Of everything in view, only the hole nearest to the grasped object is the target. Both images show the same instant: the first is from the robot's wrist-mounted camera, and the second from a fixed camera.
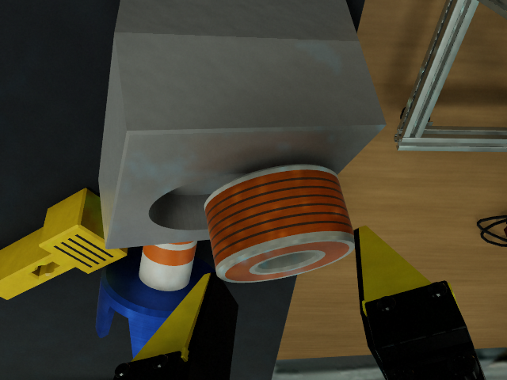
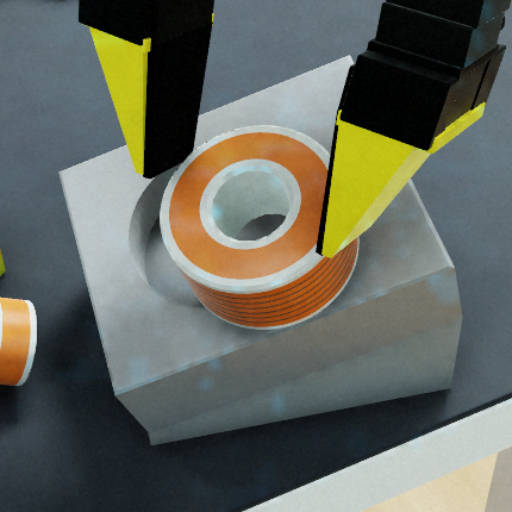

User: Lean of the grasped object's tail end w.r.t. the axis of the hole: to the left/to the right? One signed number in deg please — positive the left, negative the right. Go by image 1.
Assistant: 0
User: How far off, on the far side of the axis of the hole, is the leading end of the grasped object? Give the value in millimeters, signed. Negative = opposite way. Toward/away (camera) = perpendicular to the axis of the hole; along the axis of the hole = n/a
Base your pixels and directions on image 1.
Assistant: -5
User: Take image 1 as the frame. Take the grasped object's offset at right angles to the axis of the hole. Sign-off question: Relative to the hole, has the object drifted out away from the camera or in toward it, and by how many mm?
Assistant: In toward the camera, 5 mm
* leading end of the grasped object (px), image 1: (271, 193)
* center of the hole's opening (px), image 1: (221, 204)
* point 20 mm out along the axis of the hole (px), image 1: (232, 262)
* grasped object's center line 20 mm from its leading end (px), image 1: (284, 252)
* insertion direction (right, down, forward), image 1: [-0.20, -0.91, 0.36]
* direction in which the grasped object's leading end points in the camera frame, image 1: [-0.20, -0.91, 0.36]
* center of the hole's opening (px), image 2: (216, 223)
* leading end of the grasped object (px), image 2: (270, 248)
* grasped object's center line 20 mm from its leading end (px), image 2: (252, 210)
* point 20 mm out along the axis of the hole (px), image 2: (196, 183)
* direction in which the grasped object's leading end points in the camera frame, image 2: [0.30, 0.50, 0.81]
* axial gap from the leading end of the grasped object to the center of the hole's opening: 2 mm
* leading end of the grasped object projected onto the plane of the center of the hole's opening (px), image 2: (271, 251)
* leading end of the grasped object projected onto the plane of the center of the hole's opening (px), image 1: (269, 188)
